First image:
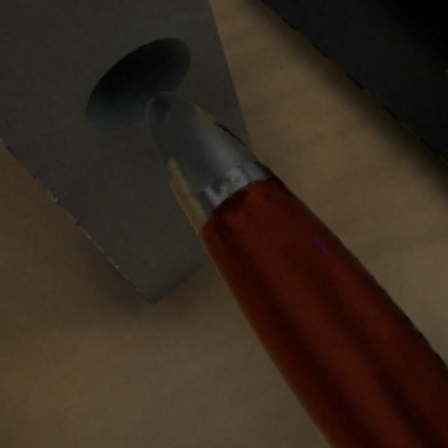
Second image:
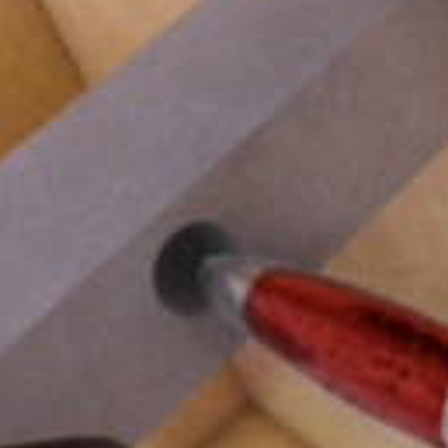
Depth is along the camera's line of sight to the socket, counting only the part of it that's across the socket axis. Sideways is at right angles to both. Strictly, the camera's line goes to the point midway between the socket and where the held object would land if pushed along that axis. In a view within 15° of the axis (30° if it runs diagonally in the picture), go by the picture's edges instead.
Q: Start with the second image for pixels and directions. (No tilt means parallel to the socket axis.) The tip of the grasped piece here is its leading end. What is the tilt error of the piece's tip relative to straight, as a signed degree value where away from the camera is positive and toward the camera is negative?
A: -4°
